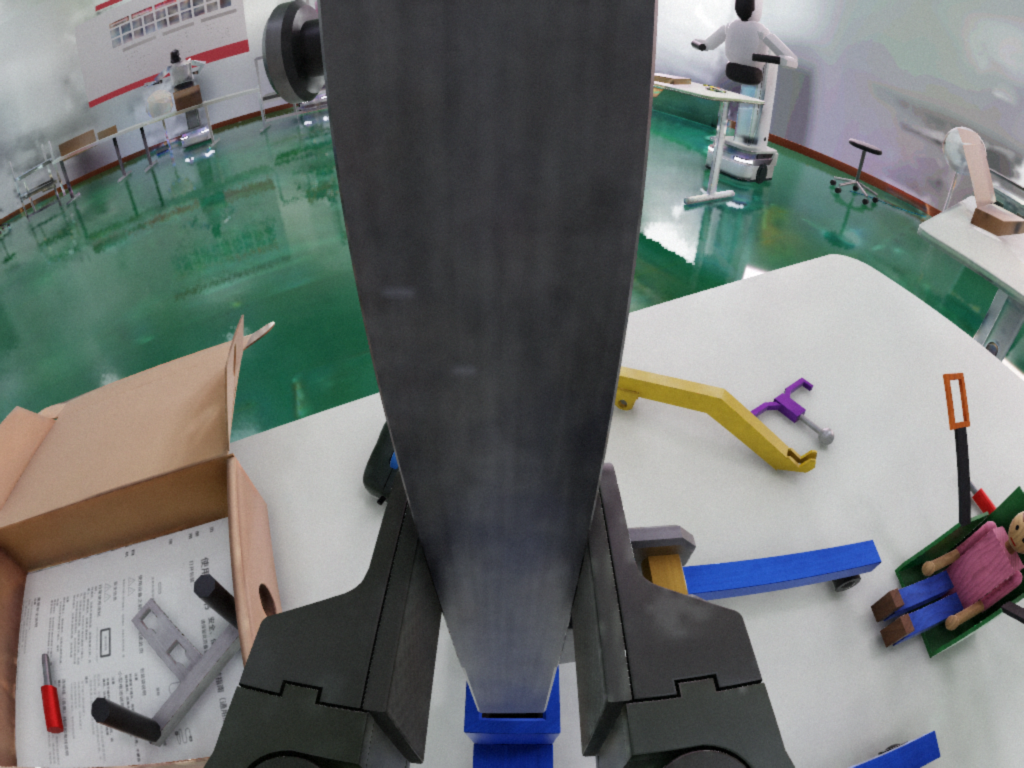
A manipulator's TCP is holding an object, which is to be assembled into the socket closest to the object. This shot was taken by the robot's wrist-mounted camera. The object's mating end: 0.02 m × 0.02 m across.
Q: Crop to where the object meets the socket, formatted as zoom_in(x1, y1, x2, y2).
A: zoom_in(470, 588, 650, 768)
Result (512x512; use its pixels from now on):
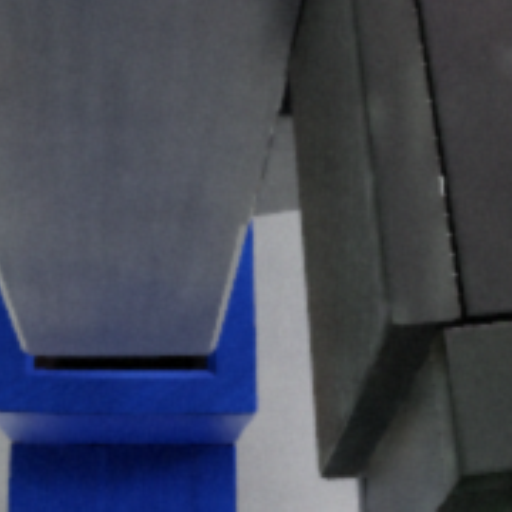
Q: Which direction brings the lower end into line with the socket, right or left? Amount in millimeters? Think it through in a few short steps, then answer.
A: Lower end at [118, 271], socket at [121, 291]
Gap along the axis ≈ 20.7 mm
Pushed straight in, it lands at [120, 306]
Its miss has a component of 0.6 px left
Scale that way ≈ 8.37 px/mm
Offset = 0.6 / 8.37 = 0.1 mm
Final answer: right, 0.1 mm
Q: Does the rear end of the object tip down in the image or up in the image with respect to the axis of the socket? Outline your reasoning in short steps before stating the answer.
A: Lower end at [118, 271]
50 mm back along its center line: [112, 107]
If it were straight, that would be at [110, 131]
The difference has a component of 24.0 px up in the image
At about 12.07 px/mm, that's 24.0 / 12.07 = 2.0 mm
Its rear end leans asin(2.0 / 50) = 2° that way, so its lower end points down in the image
Final answer: up
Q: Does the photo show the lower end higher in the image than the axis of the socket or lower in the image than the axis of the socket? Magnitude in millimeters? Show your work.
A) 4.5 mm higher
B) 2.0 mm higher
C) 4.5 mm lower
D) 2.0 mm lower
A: Lower end at [118, 271], socket at [121, 291]
Gap along the axis ≈ 20.7 mm
Pushed straight in, it lands at [120, 306]
Its miss has a component of 15.2 px down in the image
Scale that way ≈ 7.65 px/mm
Offset = 15.2 / 7.65 = 2.0 mm
Final answer: D
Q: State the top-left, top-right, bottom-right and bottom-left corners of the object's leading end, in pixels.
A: [27, 186], [209, 185], [215, 355], [22, 356]
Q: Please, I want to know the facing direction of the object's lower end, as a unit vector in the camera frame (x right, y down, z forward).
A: [0.01, 0.77, 0.64]
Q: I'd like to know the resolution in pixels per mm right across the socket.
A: 8.3
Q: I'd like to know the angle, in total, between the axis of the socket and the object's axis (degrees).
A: 2°
